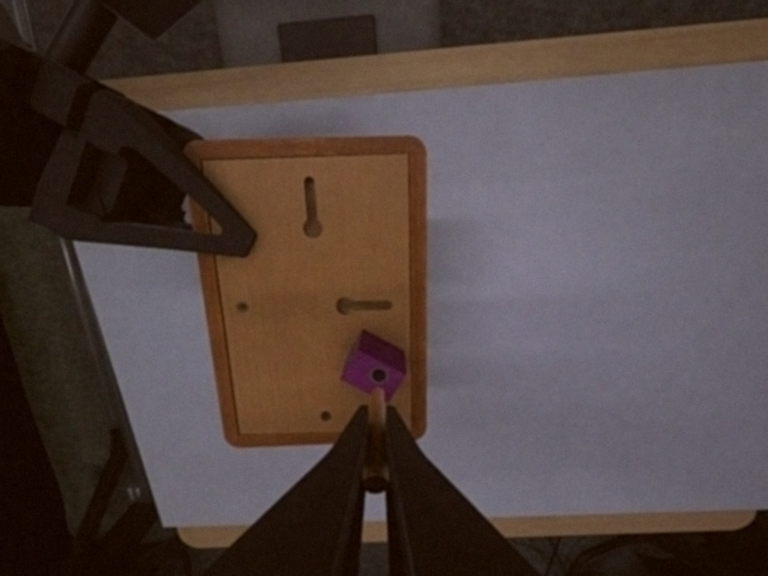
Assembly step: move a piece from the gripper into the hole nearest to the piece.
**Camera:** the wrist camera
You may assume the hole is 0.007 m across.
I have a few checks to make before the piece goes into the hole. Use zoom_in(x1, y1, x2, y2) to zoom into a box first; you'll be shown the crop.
zoom_in(310, 340, 440, 470)
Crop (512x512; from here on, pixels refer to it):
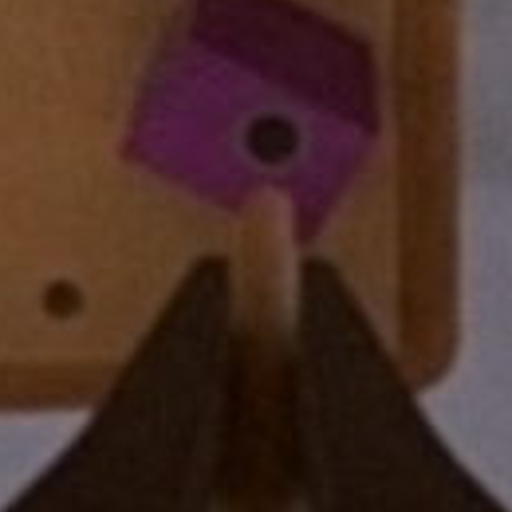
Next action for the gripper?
Swing the piece's back end 5° toward the viewer, pivoting on its leading end. Move the piece 0.0020 m away from the viewer. Then slide it straight in.
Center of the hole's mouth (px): (272, 139)
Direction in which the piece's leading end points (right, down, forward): [0.00, -0.32, 0.95]
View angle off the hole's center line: 30°
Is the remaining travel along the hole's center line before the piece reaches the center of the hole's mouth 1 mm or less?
No
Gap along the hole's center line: 0.0171 m
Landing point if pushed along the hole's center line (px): (273, 124)
